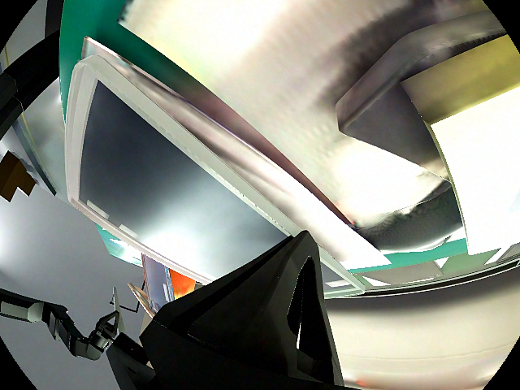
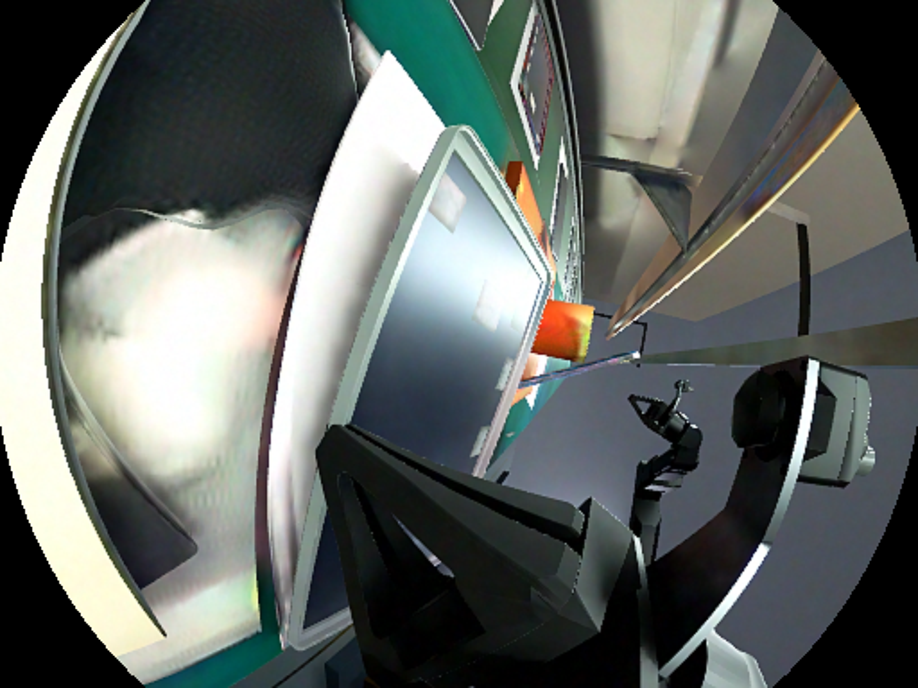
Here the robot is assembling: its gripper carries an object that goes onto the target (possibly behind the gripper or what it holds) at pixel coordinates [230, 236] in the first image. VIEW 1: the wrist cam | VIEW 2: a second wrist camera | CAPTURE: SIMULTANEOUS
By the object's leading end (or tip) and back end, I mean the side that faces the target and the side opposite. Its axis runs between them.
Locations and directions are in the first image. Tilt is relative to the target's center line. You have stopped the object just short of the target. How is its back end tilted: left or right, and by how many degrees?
Left, 1.8°
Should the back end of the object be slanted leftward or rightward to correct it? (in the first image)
It should be slanted rightward.
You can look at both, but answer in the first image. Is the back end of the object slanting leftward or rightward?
It slants leftward.
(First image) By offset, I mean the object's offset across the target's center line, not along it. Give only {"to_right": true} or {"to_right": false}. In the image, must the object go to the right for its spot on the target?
{"to_right": true}
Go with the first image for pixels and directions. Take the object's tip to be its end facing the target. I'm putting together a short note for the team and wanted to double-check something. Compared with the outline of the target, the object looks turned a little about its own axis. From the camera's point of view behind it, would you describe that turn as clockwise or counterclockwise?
Clockwise
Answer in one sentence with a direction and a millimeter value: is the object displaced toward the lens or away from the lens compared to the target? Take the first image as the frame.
It is displaced 17.4 mm toward the lens.
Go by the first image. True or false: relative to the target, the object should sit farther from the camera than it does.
True
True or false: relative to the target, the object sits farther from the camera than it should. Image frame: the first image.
False
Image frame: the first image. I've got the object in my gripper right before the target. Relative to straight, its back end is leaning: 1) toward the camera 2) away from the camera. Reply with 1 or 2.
1
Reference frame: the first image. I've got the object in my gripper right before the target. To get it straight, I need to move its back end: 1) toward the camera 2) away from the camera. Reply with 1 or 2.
2
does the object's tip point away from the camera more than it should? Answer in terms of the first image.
yes
